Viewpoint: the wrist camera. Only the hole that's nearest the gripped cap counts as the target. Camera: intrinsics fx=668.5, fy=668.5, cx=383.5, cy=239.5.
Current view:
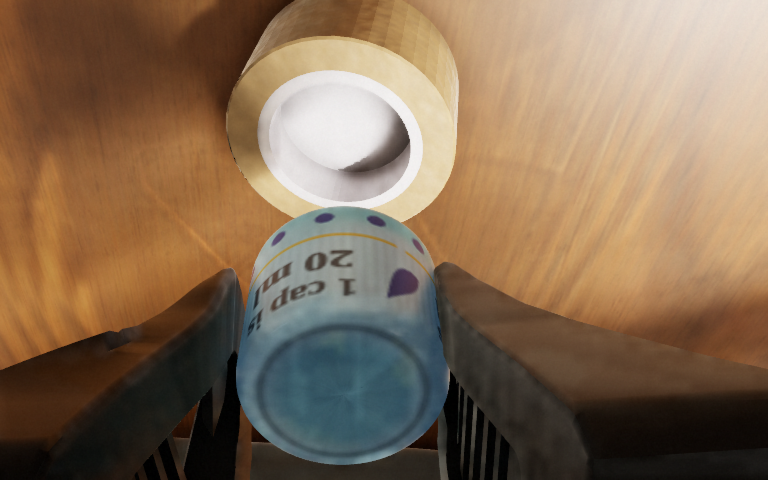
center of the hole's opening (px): (339, 146)
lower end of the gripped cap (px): (344, 285)
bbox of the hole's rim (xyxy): [269, 82, 410, 201]
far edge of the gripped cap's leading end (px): (328, 356)
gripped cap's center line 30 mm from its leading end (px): (343, 394)
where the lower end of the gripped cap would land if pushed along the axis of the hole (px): (375, 136)

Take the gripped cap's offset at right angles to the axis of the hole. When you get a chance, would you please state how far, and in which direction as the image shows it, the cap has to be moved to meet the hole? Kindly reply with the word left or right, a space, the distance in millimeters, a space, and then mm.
left 7.9 mm

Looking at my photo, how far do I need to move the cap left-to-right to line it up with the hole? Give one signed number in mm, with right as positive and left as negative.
-7.9 mm

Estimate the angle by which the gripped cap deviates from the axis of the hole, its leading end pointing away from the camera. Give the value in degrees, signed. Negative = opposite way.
15

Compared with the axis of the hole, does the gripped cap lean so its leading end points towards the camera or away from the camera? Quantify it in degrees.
away, 15°

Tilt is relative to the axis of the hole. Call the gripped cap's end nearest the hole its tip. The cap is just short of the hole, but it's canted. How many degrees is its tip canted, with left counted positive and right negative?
+5°

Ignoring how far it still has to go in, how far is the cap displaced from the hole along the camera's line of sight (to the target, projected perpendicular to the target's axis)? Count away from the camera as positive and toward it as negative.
-5.4 mm

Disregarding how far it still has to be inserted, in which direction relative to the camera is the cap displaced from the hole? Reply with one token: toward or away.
toward
